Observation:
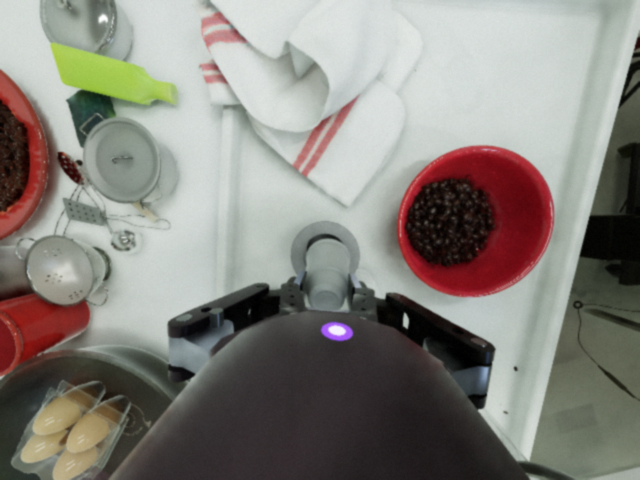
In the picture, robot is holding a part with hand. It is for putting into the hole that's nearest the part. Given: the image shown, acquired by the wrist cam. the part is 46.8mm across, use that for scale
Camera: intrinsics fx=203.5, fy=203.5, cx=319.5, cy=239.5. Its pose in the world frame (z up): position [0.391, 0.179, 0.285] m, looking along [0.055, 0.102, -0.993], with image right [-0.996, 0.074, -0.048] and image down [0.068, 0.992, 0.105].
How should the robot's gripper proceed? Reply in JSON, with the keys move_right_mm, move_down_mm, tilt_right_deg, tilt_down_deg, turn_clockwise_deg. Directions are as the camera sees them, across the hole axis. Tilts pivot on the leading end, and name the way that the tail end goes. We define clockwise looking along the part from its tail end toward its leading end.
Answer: {"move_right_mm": -3.4, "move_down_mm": -0.9, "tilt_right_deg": 1, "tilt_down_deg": -15, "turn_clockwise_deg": 0}
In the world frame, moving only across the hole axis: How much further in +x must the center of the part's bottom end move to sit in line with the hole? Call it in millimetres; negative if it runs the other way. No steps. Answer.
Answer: 3.4
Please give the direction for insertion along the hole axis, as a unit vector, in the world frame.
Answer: [0.00, 0.00, -1.00]
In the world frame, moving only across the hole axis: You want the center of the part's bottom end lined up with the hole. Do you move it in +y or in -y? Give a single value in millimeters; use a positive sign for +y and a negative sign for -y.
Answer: -1.1
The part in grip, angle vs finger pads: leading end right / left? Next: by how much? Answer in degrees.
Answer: 0°
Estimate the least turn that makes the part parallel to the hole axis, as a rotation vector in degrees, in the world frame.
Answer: [15, -2, 0]
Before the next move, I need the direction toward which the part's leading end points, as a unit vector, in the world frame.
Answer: [-0.03, -0.25, -0.97]
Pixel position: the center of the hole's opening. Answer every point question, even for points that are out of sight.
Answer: [324, 256]
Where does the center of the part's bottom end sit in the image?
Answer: [327, 258]
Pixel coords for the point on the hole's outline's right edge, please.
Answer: [347, 256]
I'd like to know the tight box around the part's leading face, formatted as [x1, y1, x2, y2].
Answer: [306, 238, 350, 277]
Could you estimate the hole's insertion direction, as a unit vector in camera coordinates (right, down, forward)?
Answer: [0.05, -0.11, 0.99]
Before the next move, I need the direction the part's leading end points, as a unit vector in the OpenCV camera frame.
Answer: [0.06, -0.36, 0.93]
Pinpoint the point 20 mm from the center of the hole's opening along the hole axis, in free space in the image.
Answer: [324, 259]
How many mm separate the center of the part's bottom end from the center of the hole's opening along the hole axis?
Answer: Can't tell exactly when looking along the axis: roughly 0 to 24 mm. A look from the side would help.
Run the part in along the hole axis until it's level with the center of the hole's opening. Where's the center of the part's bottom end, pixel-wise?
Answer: [328, 256]
